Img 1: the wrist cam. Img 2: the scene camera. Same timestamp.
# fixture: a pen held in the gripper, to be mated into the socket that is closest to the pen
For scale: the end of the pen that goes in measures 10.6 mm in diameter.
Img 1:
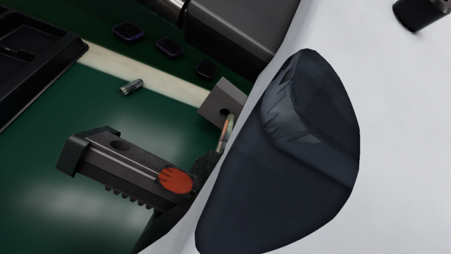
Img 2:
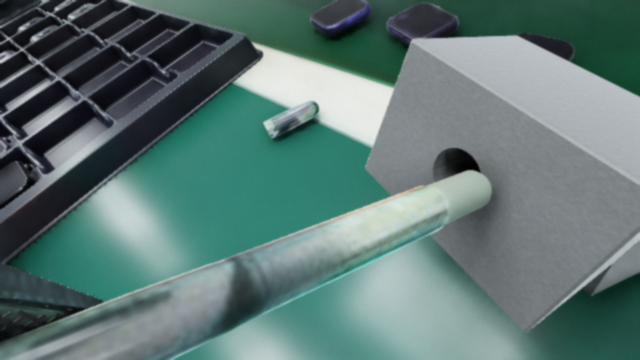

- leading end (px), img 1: (230, 116)
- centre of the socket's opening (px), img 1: (224, 113)
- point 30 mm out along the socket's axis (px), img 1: (220, 123)
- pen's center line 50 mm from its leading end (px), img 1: (225, 137)
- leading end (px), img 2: (476, 187)
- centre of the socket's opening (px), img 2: (455, 175)
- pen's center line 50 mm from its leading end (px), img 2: (310, 257)
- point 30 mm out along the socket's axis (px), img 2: (374, 203)
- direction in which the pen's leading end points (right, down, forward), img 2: [0.82, -0.25, 0.52]
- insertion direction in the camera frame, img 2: [0.82, -0.22, 0.53]
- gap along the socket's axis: 3.6 mm
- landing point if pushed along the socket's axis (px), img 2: (485, 184)
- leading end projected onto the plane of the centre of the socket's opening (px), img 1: (231, 115)

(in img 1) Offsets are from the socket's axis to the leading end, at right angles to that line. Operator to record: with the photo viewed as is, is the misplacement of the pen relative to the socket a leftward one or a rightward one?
Rightward

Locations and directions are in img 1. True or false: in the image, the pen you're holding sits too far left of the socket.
False

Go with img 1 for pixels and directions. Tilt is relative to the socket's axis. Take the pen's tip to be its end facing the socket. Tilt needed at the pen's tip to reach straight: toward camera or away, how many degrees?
Away, 2°

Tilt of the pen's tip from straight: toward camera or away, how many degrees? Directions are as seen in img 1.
Toward, 2°

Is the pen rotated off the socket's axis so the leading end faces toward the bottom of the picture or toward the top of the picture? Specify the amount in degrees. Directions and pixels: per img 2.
up, 1 degree

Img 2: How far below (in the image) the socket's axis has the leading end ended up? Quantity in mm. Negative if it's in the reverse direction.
4.7

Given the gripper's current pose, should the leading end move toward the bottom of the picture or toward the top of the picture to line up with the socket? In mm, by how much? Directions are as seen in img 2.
up, 4.7 mm
